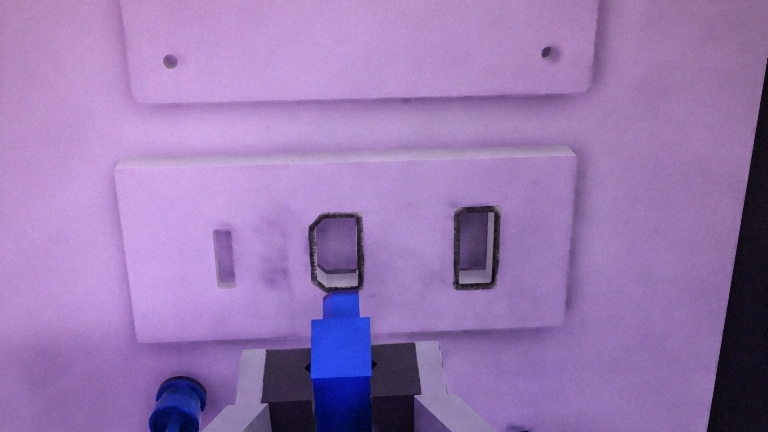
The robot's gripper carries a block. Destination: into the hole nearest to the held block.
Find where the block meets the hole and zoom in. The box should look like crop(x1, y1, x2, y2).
crop(180, 122, 490, 432)
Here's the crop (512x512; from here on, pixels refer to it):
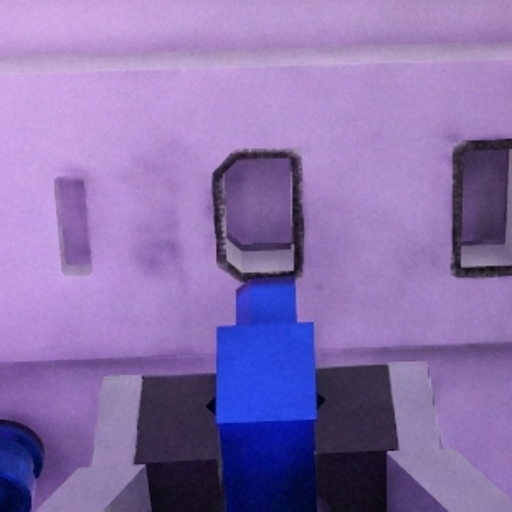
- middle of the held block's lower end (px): [267, 319]
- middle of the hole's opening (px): [258, 217]
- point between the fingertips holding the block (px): [268, 400]
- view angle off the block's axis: 47°
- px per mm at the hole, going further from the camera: 5.8
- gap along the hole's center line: 33.0 mm
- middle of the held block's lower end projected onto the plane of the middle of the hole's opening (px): [263, 218]

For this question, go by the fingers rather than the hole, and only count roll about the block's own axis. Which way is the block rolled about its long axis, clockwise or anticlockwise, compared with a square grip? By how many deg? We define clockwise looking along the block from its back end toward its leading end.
1° clockwise

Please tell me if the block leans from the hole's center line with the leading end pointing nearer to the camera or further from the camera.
nearer

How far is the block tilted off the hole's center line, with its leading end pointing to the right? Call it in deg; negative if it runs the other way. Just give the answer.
+1

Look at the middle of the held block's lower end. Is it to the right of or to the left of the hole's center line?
right

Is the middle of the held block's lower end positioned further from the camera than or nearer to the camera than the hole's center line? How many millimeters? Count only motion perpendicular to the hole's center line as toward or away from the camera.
0.2 mm further
